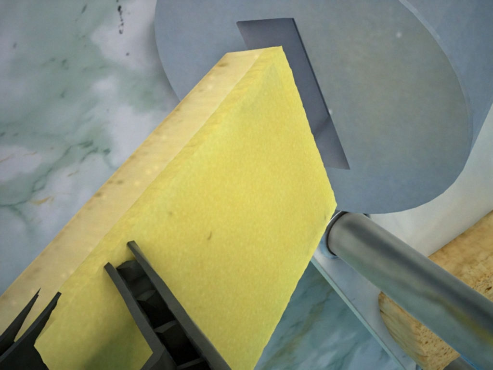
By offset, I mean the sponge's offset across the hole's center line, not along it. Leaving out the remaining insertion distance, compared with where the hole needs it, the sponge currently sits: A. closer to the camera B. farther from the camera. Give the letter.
A
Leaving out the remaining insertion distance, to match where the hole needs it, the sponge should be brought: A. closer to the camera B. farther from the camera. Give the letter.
B
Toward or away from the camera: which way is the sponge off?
Toward the camera
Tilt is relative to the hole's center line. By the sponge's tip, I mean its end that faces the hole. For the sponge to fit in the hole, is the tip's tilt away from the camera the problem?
Yes
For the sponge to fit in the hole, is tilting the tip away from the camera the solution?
No
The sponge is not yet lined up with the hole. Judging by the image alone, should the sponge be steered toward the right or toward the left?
Toward the left
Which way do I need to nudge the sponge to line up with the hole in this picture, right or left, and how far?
Left, 3.4 mm
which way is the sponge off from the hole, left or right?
right
